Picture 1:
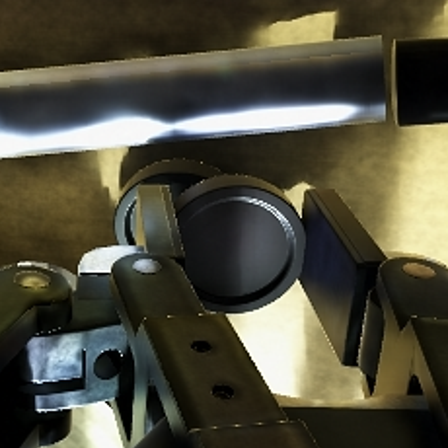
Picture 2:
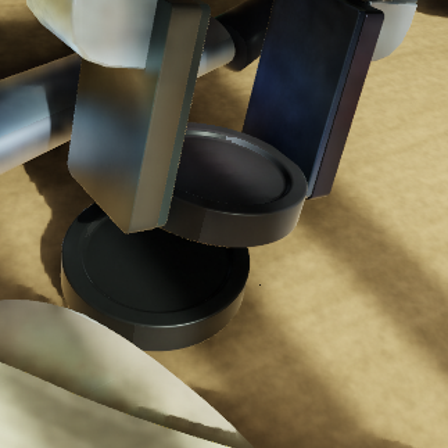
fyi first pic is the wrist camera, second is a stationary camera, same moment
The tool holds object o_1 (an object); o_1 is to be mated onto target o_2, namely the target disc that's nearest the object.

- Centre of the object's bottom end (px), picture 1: (229, 239)
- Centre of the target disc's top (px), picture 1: (179, 230)
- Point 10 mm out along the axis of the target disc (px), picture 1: (175, 255)
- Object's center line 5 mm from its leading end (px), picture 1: (232, 249)
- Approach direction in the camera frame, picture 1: [0.21, -0.49, 0.84]
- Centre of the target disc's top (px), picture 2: (158, 250)
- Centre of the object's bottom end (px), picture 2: (210, 195)
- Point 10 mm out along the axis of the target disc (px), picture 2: (163, 207)
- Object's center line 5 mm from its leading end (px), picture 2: (217, 171)
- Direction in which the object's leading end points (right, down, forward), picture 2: [-0.24, 0.88, 0.41]
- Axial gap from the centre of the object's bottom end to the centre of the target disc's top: 0.58 cm
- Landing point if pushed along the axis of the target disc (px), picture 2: (206, 218)
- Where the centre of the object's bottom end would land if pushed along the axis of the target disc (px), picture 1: (230, 225)
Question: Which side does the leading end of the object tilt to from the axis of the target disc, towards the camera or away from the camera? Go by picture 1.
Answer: Away
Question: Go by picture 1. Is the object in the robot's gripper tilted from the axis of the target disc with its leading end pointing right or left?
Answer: Left
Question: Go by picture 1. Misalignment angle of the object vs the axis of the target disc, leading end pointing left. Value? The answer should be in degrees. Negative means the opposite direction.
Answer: +11
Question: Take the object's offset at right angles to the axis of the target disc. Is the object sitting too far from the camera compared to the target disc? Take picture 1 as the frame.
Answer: No
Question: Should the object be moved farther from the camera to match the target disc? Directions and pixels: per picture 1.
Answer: Yes
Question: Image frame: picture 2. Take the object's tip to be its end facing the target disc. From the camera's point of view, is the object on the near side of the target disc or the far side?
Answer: The far side.
